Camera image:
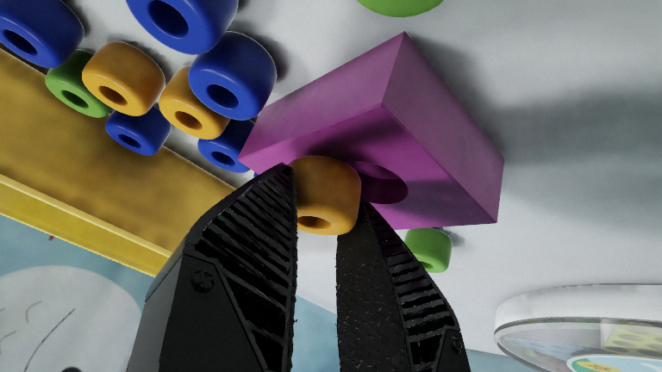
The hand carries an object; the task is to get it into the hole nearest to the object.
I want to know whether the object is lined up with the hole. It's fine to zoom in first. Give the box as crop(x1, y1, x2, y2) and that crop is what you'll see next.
crop(190, 30, 440, 280)
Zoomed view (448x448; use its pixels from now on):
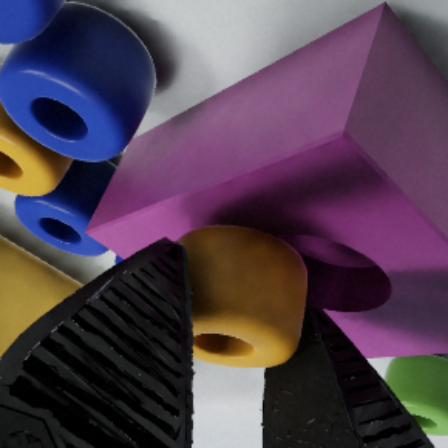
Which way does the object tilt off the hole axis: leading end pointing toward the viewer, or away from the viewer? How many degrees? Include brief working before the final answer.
Leading end at x=240, y=256
10 mm back along its center line: x=231, y=302
If it were straight, that would be at x=223, y=300
The difference has a component of 0.1 px away from the viewer
At about 2.11 px/mm, that's 0.1 / 2.11 = 0.0 mm
Its back end leans asin(0.0 / 10) = 0° that way
Final answer: 0°
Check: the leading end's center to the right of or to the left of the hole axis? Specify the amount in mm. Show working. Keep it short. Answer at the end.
Leading end at x=240, y=256, hole at x=319, y=276
Gap along the axis ≈ 2.4 mm
Pushed straight in, it lands at x=244, y=246
Its miss has a component of 81.4 px to the left
Scale that way ≈ 4.99 px/mm
Offset = 81.4 / 4.99 = 16.3 mm
Final answer: 16.3 mm left
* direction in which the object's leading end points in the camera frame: [0.15, -0.89, 0.43]
